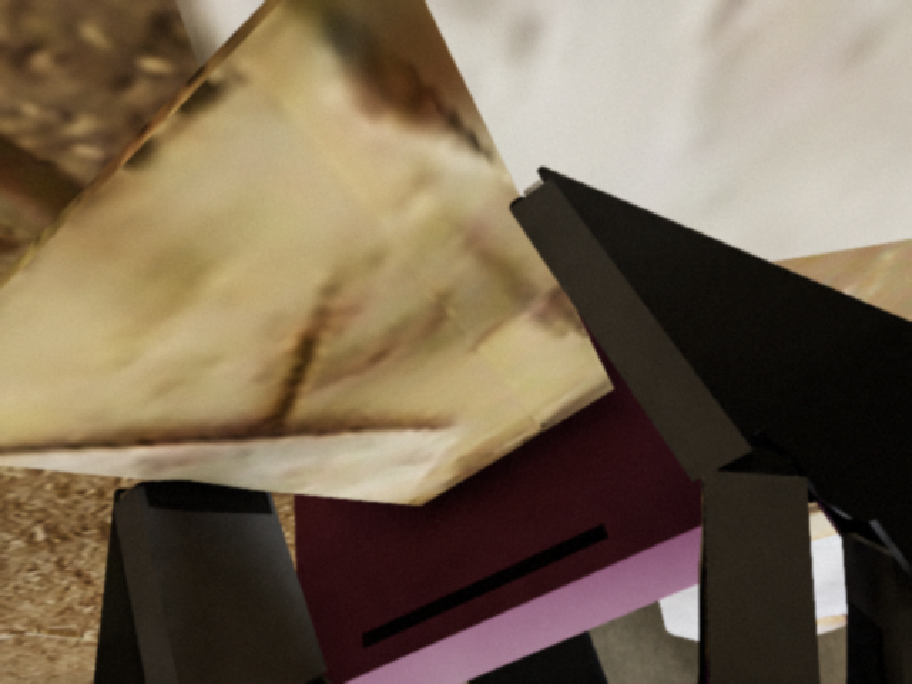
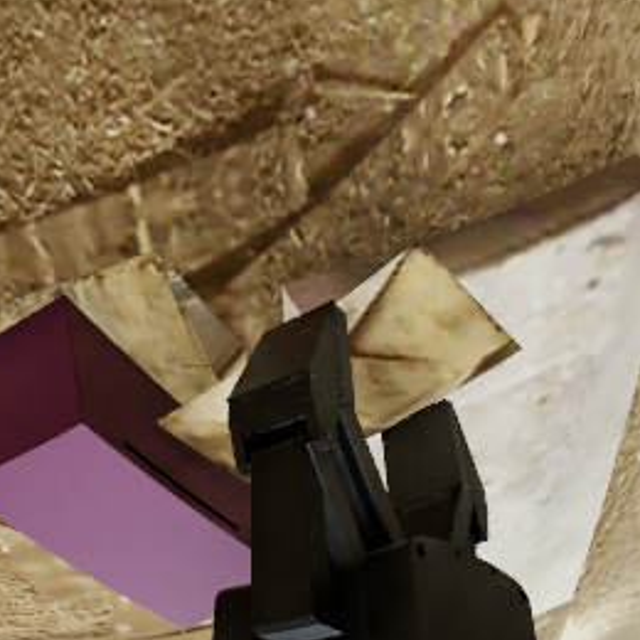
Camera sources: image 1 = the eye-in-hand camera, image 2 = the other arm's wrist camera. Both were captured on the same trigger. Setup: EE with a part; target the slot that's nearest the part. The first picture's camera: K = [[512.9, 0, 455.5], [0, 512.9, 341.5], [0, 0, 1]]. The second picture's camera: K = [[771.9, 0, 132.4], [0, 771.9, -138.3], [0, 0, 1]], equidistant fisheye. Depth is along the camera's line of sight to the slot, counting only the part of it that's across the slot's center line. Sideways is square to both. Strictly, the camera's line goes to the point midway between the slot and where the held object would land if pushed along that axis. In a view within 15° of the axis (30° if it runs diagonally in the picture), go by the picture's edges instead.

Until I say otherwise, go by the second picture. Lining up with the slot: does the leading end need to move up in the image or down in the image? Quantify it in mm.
6 mm down
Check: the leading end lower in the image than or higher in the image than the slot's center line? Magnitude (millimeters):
6 mm higher
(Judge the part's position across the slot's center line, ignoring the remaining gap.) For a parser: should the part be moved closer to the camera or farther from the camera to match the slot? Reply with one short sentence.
It should be moved closer to the camera.
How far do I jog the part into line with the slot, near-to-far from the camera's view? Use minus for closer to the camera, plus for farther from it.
-34 mm
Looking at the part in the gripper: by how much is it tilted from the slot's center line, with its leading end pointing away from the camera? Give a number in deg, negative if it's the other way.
11
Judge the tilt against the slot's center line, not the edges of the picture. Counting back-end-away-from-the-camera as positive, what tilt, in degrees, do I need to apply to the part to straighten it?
11 degrees
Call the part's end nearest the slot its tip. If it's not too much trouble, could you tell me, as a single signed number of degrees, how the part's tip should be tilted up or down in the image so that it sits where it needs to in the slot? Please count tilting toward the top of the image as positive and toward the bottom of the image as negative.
-5°
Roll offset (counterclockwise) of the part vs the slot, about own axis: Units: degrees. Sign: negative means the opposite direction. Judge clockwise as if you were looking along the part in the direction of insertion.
2
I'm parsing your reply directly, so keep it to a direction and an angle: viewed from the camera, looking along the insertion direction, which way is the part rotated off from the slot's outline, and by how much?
counterclockwise 2°
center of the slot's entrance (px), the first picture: [477, 588]
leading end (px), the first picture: [511, 447]
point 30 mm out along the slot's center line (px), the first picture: [412, 558]
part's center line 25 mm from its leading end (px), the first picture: [467, 425]
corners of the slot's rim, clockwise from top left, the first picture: [361, 634], [602, 523], [609, 537], [363, 649]
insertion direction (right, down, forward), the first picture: [0.46, 0.54, 0.71]
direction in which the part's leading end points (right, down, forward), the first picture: [0.48, 0.36, 0.80]
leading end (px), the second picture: [210, 458]
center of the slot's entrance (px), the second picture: [185, 491]
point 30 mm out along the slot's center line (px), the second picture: [265, 444]
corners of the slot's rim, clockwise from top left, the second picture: [122, 438], [238, 527], [241, 534], [123, 446]
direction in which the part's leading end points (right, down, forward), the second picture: [-0.77, 0.63, 0.10]
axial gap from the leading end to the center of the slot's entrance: 4 mm
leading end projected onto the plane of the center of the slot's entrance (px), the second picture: [202, 463]
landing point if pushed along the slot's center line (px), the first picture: [516, 452]
